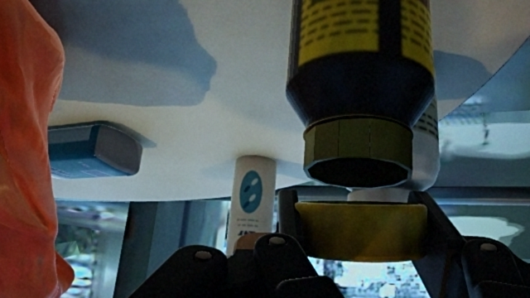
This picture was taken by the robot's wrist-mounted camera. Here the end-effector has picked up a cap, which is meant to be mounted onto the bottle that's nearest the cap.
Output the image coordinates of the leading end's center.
[358, 201]
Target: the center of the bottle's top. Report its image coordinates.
[357, 174]
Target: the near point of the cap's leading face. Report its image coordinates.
[358, 204]
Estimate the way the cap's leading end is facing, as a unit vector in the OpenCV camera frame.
[0.02, -1.00, 0.08]
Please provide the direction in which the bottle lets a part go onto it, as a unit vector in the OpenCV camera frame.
[0.08, -0.94, 0.34]
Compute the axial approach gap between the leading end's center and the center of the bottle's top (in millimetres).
10.3
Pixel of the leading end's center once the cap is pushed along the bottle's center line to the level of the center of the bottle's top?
[358, 171]
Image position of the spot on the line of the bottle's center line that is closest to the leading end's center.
[356, 204]
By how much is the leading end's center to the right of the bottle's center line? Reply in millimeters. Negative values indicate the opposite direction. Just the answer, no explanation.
0.5
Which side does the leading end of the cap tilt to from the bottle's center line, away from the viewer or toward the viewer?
toward
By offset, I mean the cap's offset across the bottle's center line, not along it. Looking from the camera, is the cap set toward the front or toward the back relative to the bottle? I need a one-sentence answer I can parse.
It is set toward the front.
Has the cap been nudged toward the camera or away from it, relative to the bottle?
Toward it
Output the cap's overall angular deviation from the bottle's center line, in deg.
16
